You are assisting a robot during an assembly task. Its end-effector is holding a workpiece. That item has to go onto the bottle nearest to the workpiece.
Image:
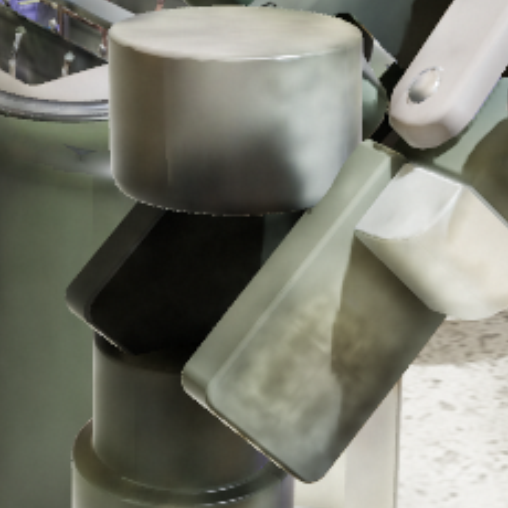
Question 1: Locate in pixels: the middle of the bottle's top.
(187, 329)

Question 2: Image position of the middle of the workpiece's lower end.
(236, 182)

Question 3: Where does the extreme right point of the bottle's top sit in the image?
(282, 331)

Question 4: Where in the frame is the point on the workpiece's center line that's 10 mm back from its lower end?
(236, 102)

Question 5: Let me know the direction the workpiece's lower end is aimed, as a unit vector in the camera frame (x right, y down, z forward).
[-0.04, 0.95, 0.31]

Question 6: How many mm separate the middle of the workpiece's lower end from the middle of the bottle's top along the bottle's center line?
26.5 mm

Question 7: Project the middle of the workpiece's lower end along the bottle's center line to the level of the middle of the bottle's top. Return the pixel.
(230, 372)

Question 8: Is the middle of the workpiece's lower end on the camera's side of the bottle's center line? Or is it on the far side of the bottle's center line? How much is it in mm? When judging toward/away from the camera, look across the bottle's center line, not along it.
11.2 mm to the camera's side

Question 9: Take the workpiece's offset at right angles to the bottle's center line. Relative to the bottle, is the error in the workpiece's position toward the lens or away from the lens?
Toward the lens

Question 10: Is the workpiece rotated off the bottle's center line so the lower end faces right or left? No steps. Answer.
right

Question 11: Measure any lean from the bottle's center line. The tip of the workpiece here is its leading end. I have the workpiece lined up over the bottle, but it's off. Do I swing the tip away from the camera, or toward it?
Away from the camera.

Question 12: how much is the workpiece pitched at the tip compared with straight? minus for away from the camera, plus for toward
+8°

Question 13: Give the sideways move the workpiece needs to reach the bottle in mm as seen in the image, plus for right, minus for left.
-5.7 mm

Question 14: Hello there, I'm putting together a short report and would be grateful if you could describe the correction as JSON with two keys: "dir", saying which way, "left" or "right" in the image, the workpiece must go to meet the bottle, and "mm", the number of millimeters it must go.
{"dir": "left", "mm": 5.7}
